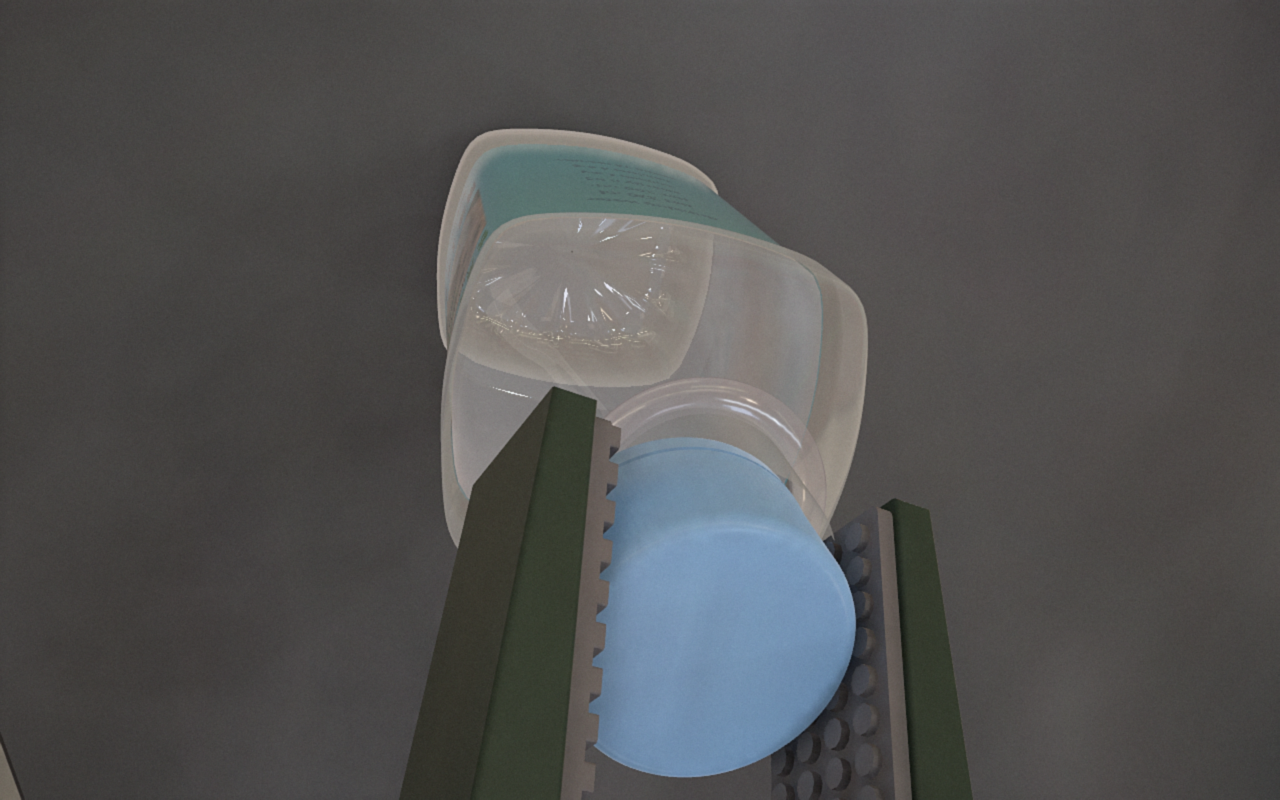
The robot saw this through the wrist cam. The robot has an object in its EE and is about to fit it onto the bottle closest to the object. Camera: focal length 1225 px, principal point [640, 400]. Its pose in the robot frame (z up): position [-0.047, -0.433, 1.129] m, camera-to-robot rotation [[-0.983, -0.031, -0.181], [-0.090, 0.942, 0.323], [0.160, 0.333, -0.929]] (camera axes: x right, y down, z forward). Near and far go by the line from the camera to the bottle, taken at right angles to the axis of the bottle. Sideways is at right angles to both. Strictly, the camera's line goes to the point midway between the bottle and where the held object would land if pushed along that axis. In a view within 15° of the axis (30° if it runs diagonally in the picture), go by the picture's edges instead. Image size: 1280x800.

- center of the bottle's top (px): [697, 507]
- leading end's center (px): [668, 562]
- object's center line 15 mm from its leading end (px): [703, 636]
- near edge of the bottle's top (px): [647, 392]
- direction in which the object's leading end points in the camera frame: [-0.22, -0.38, 0.90]
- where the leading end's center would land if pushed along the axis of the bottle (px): [646, 508]
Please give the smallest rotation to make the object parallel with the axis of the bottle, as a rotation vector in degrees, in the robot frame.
[3, 4, 0]
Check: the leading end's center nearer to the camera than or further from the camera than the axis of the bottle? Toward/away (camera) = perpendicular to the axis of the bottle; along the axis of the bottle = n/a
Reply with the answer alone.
nearer
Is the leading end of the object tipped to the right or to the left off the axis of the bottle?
left
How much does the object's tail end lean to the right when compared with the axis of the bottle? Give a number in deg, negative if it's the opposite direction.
2
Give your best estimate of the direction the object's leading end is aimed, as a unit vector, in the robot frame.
[0.06, -0.05, -1.00]
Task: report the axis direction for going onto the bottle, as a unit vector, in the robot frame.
[0.00, 0.00, -1.00]
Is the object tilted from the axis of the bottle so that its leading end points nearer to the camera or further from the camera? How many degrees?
nearer, 4 deg
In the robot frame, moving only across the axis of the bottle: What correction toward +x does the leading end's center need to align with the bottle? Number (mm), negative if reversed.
-6
